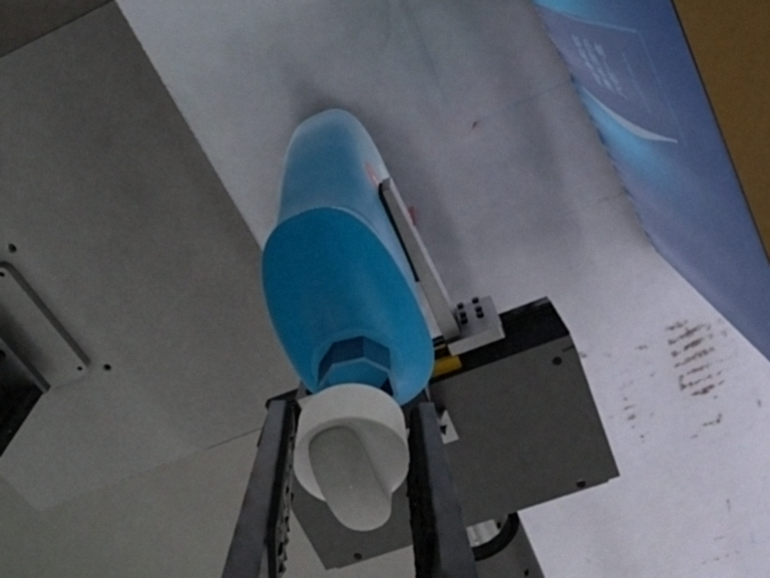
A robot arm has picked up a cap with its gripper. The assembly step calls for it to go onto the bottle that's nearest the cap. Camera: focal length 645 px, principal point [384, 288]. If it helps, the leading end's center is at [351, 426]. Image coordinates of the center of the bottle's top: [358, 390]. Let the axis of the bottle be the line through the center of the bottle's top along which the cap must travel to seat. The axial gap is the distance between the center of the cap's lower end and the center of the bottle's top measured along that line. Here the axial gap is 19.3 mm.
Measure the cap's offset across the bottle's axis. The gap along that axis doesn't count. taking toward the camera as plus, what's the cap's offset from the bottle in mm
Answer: +2 mm

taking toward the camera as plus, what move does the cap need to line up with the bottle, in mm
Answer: -2 mm

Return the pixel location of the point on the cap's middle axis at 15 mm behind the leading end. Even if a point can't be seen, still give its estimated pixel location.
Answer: [351, 462]

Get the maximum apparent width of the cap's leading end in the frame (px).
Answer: 106

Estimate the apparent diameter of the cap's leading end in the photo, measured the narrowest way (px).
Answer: 82

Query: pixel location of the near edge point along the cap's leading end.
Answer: [351, 383]

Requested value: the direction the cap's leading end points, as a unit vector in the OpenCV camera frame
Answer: [-0.04, -0.48, 0.88]

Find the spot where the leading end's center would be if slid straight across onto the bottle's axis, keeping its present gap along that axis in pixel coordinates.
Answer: [358, 430]

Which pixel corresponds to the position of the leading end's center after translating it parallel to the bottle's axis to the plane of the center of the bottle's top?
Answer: [351, 386]
